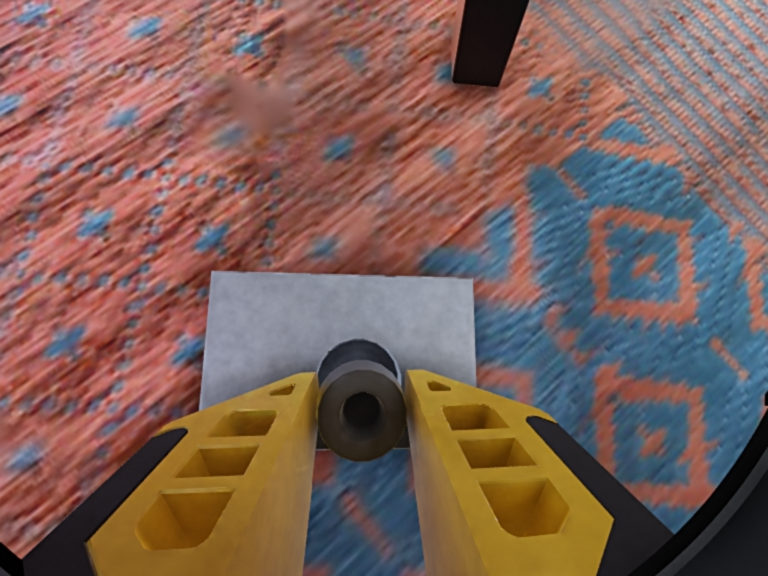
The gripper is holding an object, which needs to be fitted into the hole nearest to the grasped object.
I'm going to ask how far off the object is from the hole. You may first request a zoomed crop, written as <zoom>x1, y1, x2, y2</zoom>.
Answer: <zoom>240, 290, 480, 530</zoom>
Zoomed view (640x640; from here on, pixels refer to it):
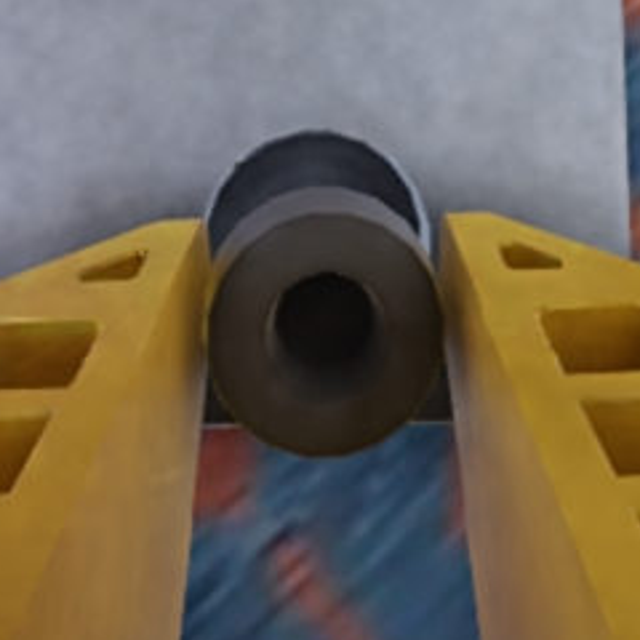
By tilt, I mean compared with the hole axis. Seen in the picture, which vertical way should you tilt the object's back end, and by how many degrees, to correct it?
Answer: Up, 4°
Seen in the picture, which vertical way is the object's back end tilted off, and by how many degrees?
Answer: Down, 4°
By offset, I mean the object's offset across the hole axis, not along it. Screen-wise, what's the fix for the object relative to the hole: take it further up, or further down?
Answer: Take it further up on the screen.
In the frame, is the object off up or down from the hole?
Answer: down
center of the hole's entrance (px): [316, 246]
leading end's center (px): [321, 303]
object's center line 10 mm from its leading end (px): [325, 326]
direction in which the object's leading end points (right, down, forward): [-0.11, 0.09, 0.99]
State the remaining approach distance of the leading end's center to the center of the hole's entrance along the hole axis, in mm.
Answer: Can't tell exactly when looking along the axis: probably 0 to 12 mm. A side view would help.
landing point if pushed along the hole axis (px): [320, 298]
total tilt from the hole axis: 4°
